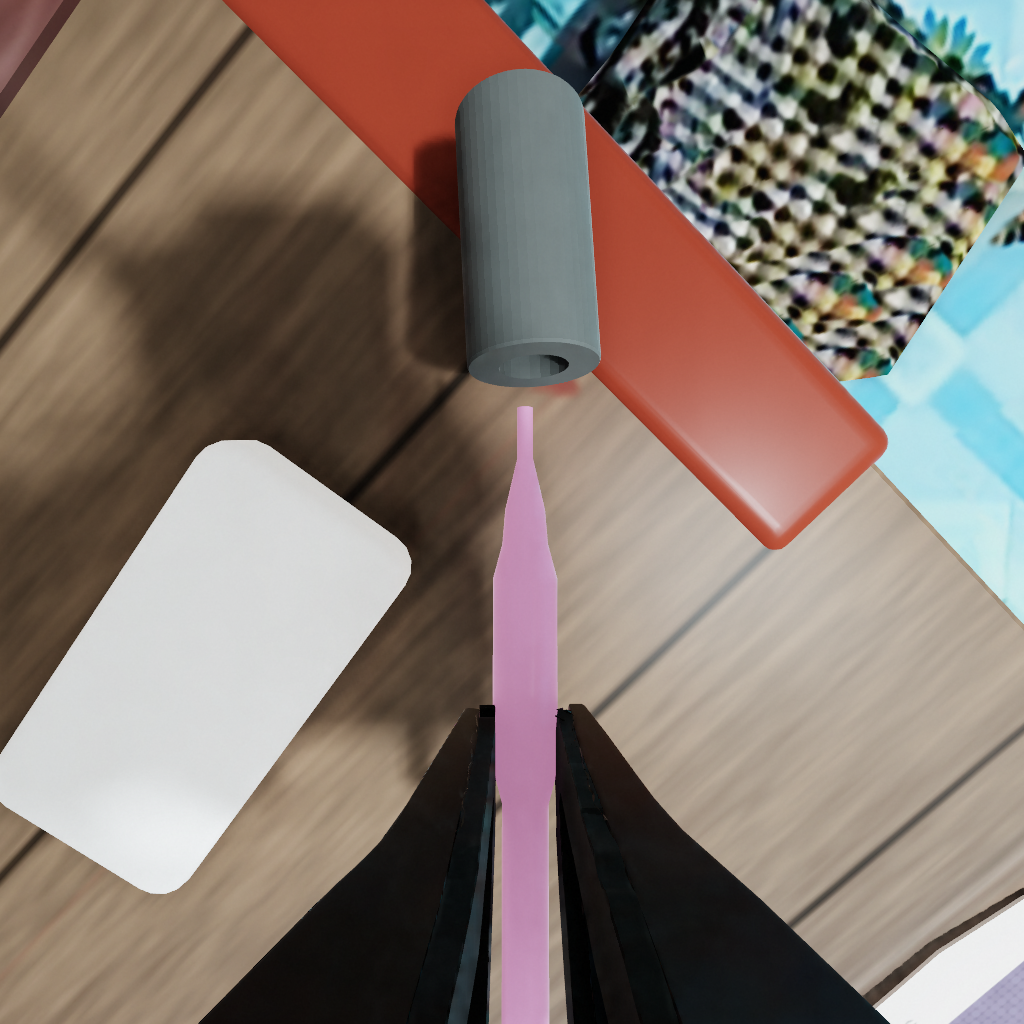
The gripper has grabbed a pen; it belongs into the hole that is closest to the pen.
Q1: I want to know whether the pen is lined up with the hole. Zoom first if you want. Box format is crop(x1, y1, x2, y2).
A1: crop(290, 240, 720, 670)
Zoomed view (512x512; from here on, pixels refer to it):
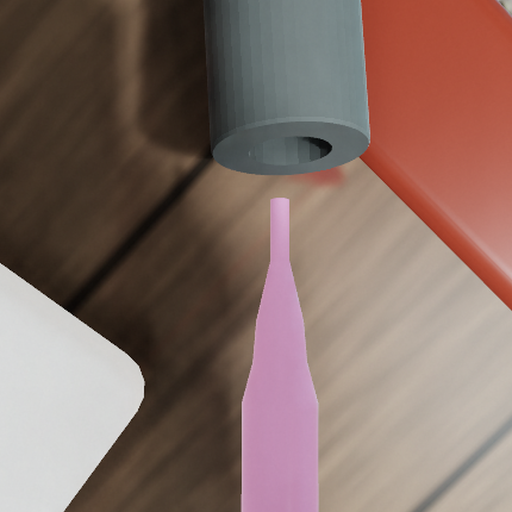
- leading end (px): x=279, y=200
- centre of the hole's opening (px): x=290, y=151
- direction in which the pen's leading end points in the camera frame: [0.00, -1.00, 0.05]
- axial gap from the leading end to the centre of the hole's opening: 8.9 mm
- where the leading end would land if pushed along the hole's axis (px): x=276, y=141
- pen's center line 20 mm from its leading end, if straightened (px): x=287, y=334

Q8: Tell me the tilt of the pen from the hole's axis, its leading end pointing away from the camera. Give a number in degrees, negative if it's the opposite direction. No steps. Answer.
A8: -1

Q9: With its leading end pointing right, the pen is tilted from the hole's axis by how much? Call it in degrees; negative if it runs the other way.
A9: 3

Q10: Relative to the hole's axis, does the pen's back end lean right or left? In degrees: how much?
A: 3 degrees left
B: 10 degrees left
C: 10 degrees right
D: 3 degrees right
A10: A

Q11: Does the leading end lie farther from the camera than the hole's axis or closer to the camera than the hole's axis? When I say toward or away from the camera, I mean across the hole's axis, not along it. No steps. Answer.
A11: closer
